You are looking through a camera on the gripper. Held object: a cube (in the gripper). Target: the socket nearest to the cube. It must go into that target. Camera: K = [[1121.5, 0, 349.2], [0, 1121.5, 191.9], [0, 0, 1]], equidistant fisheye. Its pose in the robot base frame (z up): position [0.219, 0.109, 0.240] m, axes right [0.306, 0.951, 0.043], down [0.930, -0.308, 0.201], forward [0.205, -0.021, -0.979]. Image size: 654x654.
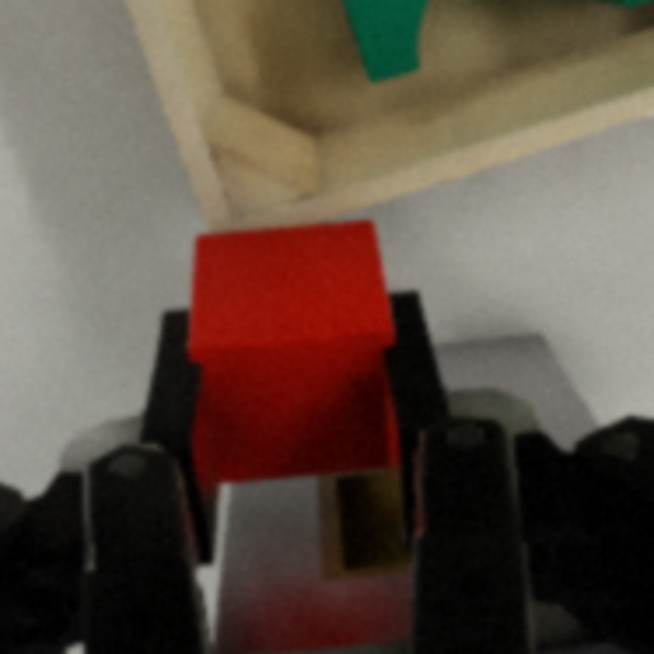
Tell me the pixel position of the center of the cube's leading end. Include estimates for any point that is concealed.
(302, 415)
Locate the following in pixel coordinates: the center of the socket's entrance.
(430, 510)
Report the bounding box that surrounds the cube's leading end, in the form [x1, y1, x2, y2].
[212, 351, 400, 487]
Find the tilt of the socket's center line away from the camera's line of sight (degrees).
62°
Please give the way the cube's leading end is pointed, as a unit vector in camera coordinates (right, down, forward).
[0.05, 0.86, 0.51]
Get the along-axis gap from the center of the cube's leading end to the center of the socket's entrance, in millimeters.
13.9 mm
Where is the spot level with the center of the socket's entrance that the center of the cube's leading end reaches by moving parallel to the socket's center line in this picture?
(310, 489)
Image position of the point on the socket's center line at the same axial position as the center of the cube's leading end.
(424, 432)
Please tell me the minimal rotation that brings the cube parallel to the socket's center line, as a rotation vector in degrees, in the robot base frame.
[-4, -18, 1]
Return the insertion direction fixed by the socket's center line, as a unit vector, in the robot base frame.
[0.98, -0.22, 0.00]
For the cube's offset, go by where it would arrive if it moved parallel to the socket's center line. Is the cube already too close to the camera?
No
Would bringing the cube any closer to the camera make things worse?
No
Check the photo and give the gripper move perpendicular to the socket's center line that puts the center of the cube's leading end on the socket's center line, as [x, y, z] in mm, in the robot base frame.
[4.2, 18.8, 12.0]
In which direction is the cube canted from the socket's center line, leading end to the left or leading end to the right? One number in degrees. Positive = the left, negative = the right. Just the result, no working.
1
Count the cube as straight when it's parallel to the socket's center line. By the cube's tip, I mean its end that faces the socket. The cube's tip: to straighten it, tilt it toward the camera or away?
Toward, by 19°.
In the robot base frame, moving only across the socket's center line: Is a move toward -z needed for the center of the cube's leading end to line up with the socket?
no
